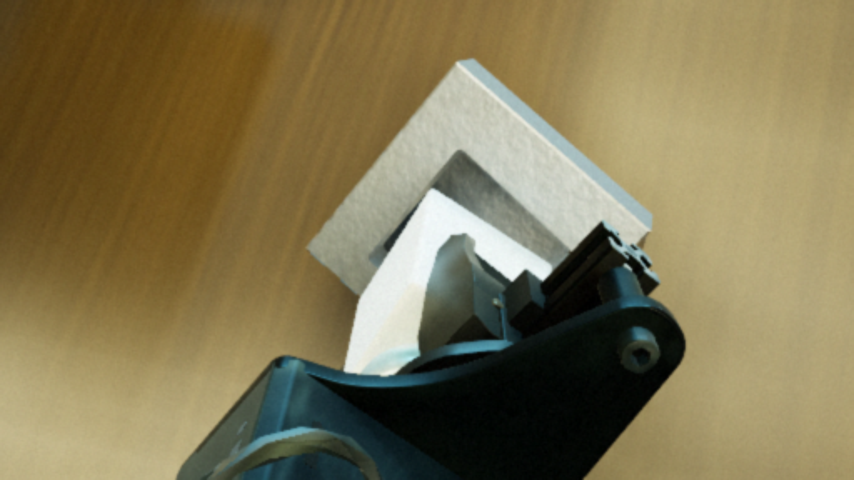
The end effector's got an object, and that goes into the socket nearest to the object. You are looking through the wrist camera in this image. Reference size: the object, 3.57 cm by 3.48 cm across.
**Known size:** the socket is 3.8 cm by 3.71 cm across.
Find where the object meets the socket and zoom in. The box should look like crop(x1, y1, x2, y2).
crop(300, 90, 690, 480)
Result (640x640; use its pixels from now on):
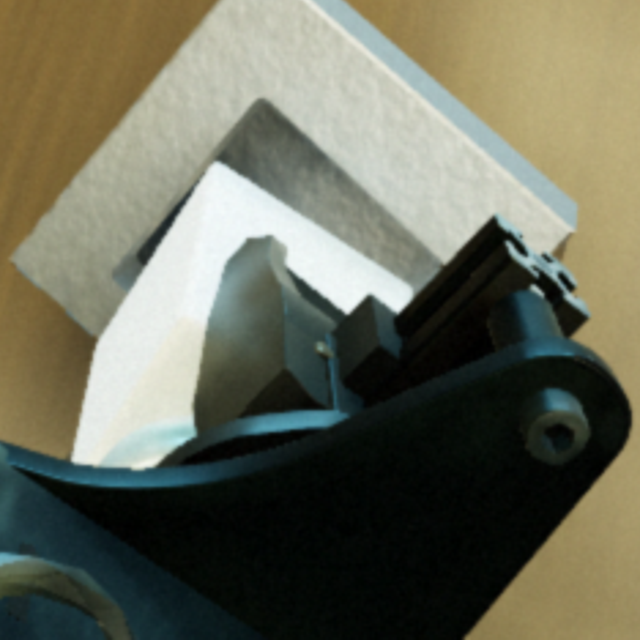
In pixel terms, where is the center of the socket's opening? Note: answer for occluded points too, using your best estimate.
(273, 271)
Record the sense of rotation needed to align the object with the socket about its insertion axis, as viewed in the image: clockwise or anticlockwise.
clockwise
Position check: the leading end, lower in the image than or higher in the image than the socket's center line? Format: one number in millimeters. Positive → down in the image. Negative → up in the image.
6
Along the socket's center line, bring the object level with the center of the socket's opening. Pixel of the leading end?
(258, 310)
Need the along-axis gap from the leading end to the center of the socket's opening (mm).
5
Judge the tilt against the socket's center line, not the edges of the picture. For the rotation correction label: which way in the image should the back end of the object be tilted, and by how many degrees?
Left, 9.1°
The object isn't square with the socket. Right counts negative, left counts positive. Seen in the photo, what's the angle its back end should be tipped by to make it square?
9.1°
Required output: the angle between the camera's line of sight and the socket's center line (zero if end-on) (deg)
17.1
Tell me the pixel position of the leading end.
(252, 318)
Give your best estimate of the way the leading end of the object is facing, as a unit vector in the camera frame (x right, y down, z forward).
[0.08, -0.30, 0.95]
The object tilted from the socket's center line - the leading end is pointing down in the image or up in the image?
up
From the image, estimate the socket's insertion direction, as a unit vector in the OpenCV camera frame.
[0.23, -0.21, 0.95]
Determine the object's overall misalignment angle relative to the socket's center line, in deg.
10.6
